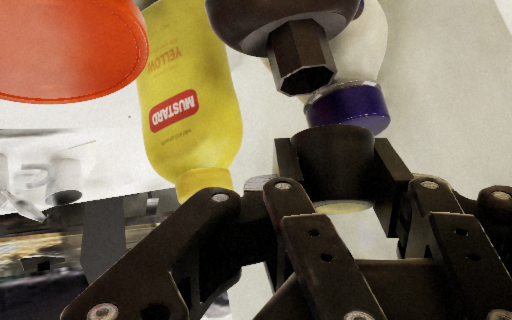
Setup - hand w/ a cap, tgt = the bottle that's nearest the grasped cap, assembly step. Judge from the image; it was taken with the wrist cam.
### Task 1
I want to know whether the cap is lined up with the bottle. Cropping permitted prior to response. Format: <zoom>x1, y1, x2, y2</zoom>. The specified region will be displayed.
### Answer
<zoom>170, 0, 450, 280</zoom>
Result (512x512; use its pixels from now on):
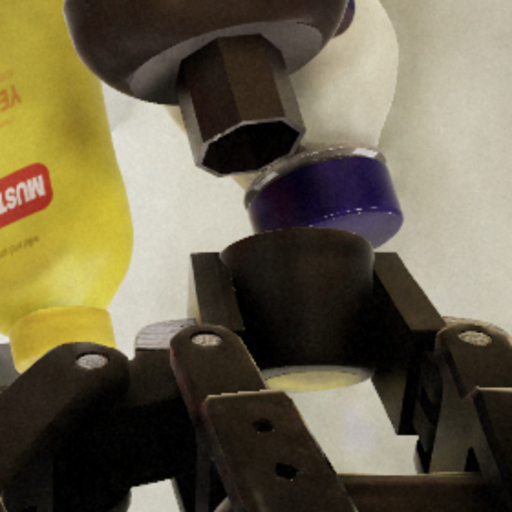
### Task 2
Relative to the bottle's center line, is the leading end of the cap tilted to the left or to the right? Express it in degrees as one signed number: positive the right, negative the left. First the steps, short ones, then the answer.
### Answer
Leading end at [294, 256]
20 mm back along its center line: [300, 349]
If it were straight, that would be at [320, 346]
The difference has a component of 20.2 px to the left
At about 5.05 px/mm, that's 20.2 / 5.05 = 4.0 mm
Its back end leans asin(4.0 / 20) = 12° that way, so its leading end points to the right
Answer: 12
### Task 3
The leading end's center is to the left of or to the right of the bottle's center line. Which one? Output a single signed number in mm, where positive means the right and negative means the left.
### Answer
2.6
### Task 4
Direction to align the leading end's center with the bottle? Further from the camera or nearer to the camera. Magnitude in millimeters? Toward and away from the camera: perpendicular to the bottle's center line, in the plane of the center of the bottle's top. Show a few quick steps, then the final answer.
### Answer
Leading end at [294, 256], bottle at [250, 148]
Gap along the axis ≈ 30.9 mm
Pushed straight on, it lands at [256, 129]
Its miss has a component of 16.6 px nearer to the camera
Scale that way ≈ 2.09 px/mm
Offset = 16.6 / 2.09 = 7.9 mm
Answer: Further, 7.9 mm
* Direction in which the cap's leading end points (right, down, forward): [-0.01, -0.95, 0.31]
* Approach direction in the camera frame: [-0.21, -0.92, 0.33]
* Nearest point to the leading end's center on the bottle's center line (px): [285, 271]
